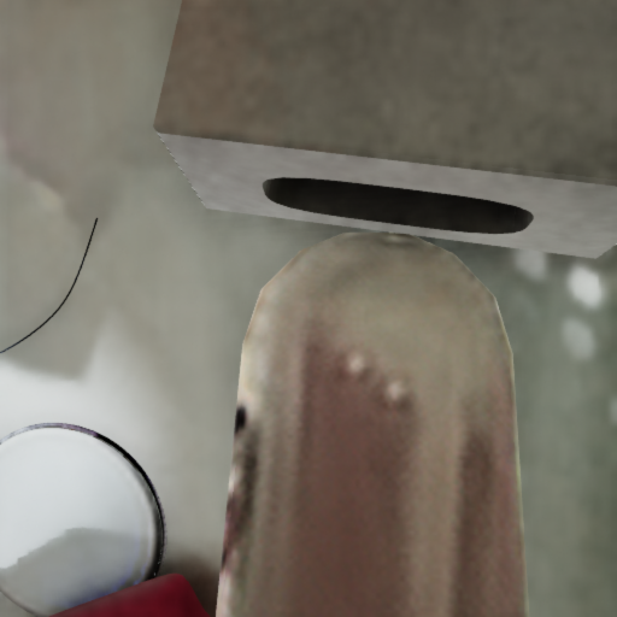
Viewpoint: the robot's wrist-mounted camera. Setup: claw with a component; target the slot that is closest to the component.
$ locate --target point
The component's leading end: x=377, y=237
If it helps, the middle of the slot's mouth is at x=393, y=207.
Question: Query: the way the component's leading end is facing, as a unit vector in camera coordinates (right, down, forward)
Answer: [0.06, -0.94, 0.34]
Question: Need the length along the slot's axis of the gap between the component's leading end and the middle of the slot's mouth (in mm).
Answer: 5.0
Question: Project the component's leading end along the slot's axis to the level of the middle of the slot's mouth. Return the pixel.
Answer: x=382, y=203
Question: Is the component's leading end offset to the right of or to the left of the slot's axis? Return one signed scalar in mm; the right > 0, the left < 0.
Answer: -1.7
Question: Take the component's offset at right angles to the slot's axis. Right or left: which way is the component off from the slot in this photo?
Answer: It's off to the left.
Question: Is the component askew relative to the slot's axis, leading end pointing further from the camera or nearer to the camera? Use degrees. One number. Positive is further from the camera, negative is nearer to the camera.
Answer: +8.5
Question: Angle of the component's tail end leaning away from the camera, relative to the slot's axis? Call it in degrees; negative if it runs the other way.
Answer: -8.5
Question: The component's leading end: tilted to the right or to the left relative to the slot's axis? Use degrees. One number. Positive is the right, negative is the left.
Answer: -6.5
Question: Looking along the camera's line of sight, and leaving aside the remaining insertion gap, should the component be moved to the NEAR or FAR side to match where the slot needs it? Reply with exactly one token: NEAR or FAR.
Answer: FAR
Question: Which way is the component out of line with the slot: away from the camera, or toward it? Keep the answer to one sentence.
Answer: It is out of line toward the camera.
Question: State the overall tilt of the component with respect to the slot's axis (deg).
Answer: 10.7
